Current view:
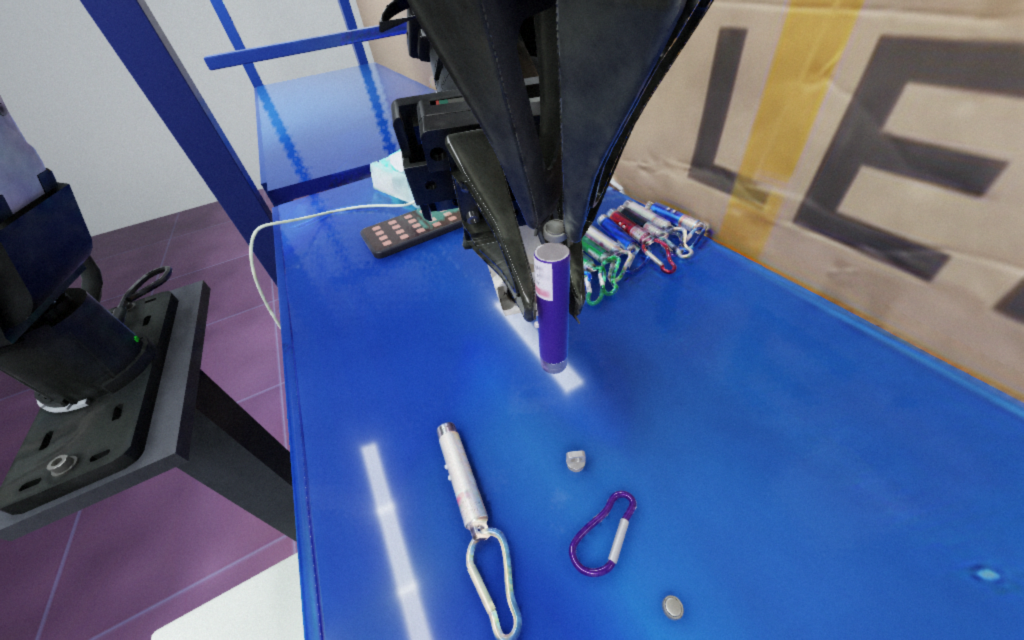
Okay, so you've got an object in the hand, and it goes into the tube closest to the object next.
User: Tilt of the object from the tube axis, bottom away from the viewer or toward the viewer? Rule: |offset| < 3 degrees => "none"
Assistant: away

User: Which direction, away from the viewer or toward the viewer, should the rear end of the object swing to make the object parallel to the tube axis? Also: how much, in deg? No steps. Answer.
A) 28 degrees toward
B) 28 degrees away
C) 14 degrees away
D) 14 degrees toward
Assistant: C

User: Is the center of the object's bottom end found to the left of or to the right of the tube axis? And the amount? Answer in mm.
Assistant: 1.6 mm right

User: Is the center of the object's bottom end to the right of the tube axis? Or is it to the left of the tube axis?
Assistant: right

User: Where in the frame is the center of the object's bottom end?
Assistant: (555, 234)

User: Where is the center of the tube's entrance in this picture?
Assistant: (551, 252)

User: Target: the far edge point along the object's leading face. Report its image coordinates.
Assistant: (555, 225)

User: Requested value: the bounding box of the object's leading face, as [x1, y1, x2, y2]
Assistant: [543, 225, 568, 243]

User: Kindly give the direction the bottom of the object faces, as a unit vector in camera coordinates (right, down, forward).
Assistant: [0.09, 0.54, 0.84]

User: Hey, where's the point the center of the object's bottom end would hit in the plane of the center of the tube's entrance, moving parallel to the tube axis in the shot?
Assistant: (556, 250)
